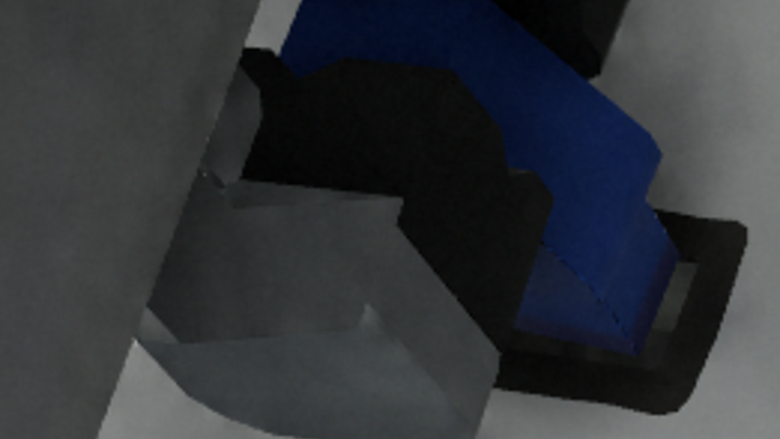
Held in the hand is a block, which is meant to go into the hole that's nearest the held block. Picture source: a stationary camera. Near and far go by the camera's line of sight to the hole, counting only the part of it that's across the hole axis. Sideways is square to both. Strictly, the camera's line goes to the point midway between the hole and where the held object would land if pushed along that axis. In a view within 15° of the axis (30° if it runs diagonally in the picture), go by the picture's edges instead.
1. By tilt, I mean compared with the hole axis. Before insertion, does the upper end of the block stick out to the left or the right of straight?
right
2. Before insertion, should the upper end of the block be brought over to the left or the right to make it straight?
left
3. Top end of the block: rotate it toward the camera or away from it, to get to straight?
Away
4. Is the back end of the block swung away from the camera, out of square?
No
